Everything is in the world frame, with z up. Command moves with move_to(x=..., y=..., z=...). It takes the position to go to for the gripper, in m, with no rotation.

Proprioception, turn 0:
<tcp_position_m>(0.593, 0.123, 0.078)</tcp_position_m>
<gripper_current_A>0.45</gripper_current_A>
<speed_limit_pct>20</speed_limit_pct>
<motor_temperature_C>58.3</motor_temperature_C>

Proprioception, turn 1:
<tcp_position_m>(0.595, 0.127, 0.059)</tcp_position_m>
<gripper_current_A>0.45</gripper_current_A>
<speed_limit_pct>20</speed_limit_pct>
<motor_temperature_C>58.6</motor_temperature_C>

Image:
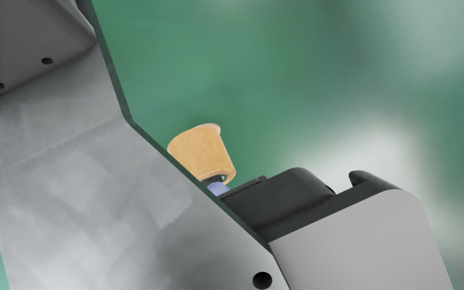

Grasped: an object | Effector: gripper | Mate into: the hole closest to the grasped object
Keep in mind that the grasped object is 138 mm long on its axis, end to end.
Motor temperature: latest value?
58.6 C
